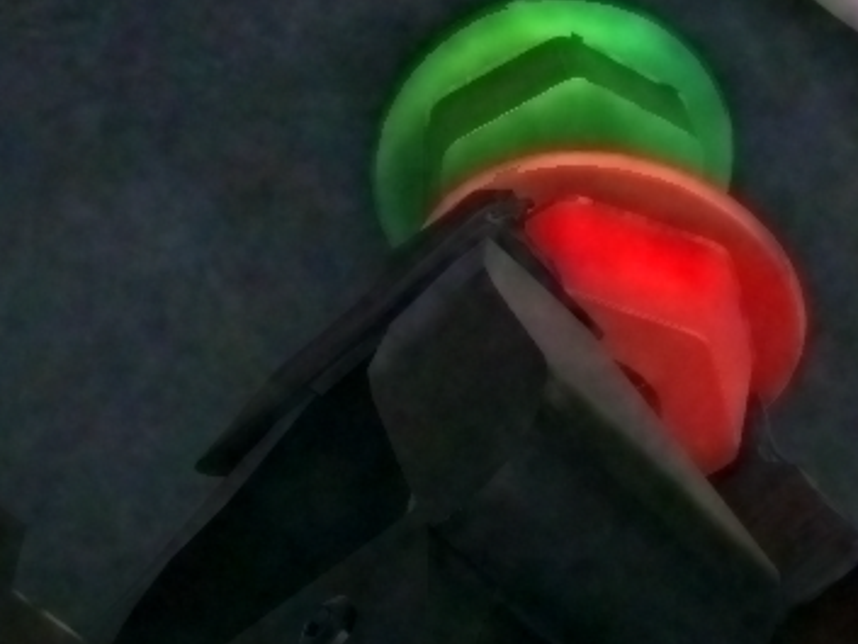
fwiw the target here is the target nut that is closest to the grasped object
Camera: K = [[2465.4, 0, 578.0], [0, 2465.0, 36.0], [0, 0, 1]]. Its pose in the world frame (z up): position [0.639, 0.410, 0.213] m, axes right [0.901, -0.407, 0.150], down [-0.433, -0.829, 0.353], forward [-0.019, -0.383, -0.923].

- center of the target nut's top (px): [571, 218]
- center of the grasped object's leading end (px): [606, 298]
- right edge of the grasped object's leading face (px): [802, 280]
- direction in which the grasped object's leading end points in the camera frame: [0.16, -0.60, 0.78]
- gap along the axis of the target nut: 10.6 mm
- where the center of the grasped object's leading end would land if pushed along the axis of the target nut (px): [587, 245]

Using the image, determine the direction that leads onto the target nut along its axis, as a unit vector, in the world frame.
[0.00, 0.00, -1.00]

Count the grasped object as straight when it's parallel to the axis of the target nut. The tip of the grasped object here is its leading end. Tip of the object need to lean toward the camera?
No

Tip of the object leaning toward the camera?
Yes

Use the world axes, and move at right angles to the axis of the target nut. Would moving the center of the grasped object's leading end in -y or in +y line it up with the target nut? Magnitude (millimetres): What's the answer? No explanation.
+y, 3.1 mm

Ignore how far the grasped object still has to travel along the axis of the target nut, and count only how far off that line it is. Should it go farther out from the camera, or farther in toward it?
Farther in toward the camera, 3.1 mm.

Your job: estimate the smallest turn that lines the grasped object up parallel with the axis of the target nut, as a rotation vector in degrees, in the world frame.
[-8, 23, 0]

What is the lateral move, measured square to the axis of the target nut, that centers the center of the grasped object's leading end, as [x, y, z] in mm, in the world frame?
[-0.2, 3.1, 0.0]

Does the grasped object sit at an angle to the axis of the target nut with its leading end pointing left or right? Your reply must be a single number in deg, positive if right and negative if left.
22

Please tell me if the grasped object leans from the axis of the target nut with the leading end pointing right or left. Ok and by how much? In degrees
right, 22°

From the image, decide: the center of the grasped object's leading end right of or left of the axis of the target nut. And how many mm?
right, 0.5 mm

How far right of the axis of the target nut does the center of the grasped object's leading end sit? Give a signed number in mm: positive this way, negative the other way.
0.5
